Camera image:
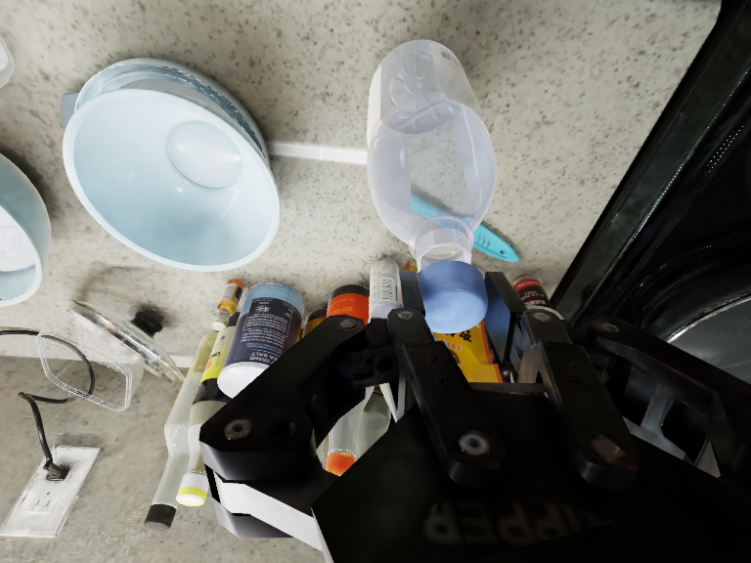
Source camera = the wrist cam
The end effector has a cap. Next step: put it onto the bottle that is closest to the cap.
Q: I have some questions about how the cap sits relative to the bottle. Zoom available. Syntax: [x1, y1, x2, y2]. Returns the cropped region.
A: [380, 210, 510, 340]
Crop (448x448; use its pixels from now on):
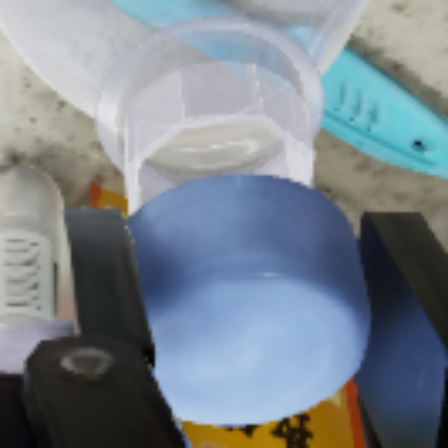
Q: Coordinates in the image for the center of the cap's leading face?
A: (229, 263)
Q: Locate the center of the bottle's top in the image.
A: (219, 185)
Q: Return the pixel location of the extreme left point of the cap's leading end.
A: (105, 282)
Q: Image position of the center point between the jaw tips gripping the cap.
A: (233, 277)
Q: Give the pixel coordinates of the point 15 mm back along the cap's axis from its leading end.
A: (243, 353)
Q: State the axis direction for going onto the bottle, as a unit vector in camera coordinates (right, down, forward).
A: [0.02, -0.70, 0.72]
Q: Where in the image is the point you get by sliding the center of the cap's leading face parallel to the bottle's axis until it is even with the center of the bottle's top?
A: (215, 175)
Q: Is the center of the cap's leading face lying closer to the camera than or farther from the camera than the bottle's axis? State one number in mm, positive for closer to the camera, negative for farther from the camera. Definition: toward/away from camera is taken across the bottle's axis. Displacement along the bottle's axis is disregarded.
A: 2.0
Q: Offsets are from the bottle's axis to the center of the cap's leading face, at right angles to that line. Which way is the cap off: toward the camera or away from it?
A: Toward the camera, 2.0 mm.
